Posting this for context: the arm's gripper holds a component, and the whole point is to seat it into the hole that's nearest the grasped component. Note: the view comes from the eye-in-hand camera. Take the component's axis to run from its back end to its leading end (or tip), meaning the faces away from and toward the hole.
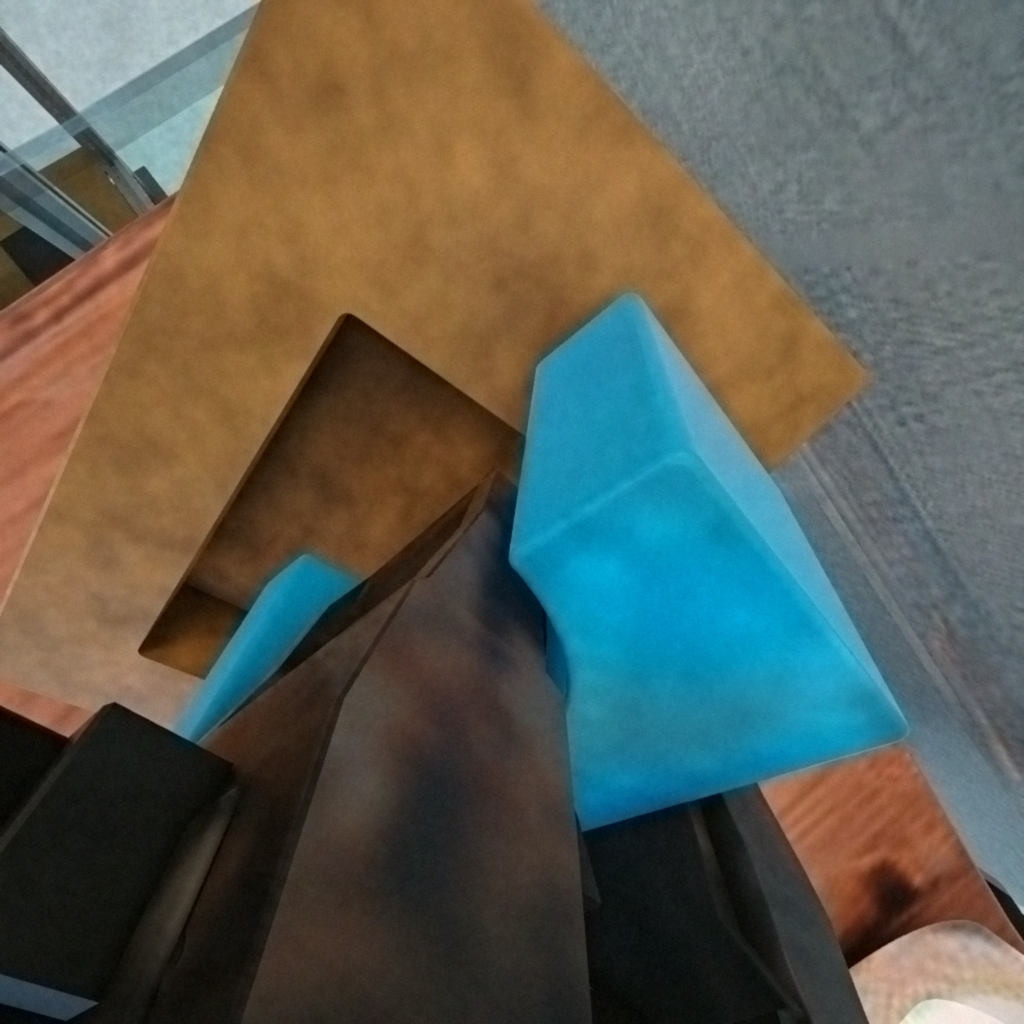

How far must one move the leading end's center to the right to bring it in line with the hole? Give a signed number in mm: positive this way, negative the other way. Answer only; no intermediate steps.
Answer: -21.1
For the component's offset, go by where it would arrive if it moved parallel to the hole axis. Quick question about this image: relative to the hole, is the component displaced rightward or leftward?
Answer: It's displaced rightward.
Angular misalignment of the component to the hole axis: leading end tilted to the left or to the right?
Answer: right
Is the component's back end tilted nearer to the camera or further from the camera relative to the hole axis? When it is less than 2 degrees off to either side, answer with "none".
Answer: further
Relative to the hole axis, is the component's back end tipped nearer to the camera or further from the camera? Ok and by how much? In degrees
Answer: 7 degrees further
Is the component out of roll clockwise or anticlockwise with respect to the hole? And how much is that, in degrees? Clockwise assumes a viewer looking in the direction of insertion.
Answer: 10 degrees clockwise
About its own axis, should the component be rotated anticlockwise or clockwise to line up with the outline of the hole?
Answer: anticlockwise
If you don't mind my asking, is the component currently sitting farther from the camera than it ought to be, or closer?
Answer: closer
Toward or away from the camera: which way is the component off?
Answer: Toward the camera
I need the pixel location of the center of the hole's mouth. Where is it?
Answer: (330, 562)
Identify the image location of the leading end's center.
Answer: (493, 545)
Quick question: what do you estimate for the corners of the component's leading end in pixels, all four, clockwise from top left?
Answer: (265, 583), (632, 285), (784, 495), (416, 689)
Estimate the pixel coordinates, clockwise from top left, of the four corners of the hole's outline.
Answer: (344, 308), (555, 457), (321, 724), (135, 653)
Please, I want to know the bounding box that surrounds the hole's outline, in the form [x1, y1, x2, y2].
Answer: [135, 308, 555, 724]
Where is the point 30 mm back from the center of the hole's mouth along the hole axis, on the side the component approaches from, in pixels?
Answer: (267, 749)
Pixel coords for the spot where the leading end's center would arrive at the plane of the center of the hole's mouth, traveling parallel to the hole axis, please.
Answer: (490, 511)
